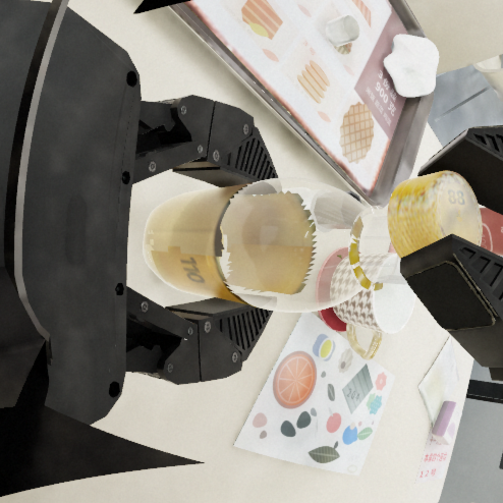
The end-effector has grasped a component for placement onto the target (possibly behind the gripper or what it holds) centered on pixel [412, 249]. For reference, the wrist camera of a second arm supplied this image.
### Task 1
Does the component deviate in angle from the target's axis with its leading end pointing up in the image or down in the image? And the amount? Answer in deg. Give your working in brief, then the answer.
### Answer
Leading end at [417, 225]
10 mm back along its center line: [442, 220]
If it were straight, that would be at [445, 225]
The difference has a component of 4.5 px up in the image
At about 3.16 px/mm, that's 4.5 / 3.16 = 1.4 mm
Its back end leans asin(1.4 / 10) = 8° that way, so its leading end points down in the image
Answer: 8° down
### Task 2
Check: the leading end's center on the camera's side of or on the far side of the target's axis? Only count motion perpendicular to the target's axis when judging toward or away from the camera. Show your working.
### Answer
Leading end at [417, 225], target at [412, 249]
Gap along the axis ≈ 5.5 mm
Pushed straight on, it lands at [403, 225]
Its miss has a component of 9.1 px towards the camera
Scale that way ≈ 1.48 px/mm
Offset = 9.1 / 1.48 = 6.1 mm
Answer: Camera's side
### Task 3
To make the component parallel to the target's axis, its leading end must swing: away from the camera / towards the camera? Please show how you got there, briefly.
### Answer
If it were straight, the component would be seen about 61° from end-on
It's seen about 53° from end-on
Its back end leans 61 - 53 = 8° towards the camera, so its leading end points away from the camera
Answer: Towards
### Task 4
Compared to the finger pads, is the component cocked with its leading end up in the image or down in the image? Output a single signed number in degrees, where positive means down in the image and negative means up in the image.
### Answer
1
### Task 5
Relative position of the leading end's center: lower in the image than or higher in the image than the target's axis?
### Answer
Higher
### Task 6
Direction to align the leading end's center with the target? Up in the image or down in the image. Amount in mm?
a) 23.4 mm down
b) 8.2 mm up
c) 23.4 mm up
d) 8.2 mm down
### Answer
d
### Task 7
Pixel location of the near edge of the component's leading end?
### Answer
[386, 224]
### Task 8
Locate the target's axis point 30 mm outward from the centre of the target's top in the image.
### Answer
[493, 252]
